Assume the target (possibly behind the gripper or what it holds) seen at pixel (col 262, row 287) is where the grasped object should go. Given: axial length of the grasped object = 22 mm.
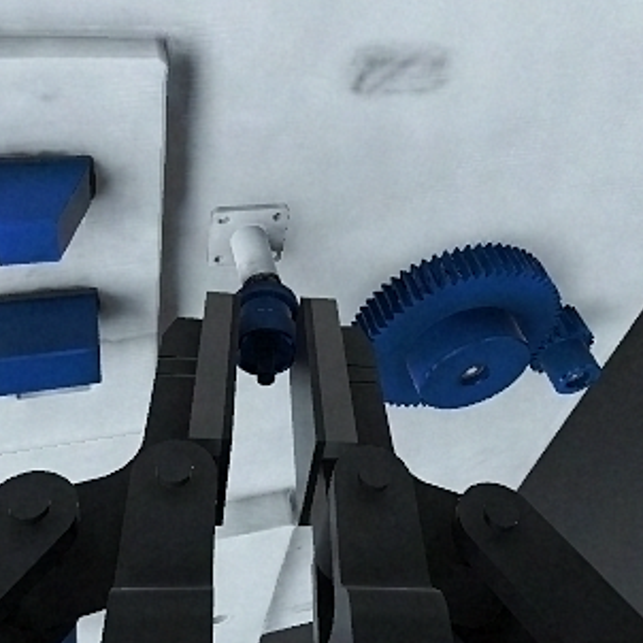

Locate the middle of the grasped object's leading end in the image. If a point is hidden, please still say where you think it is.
(264, 304)
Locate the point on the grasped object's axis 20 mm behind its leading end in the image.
(265, 373)
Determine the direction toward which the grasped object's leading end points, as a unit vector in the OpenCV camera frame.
[-0.10, -0.56, 0.83]
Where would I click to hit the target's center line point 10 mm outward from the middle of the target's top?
(272, 323)
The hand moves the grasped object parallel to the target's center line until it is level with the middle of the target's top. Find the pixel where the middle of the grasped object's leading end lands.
(262, 297)
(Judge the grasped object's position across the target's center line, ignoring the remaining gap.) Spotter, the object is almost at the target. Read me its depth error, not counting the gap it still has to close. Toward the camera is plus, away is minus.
-3.4 mm
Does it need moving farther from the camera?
No.
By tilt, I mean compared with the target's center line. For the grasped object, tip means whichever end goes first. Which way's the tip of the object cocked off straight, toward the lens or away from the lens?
Away
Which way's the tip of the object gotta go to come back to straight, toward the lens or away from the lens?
Toward
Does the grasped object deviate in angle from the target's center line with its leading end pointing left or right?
Right
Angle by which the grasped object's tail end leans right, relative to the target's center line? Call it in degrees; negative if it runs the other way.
-9
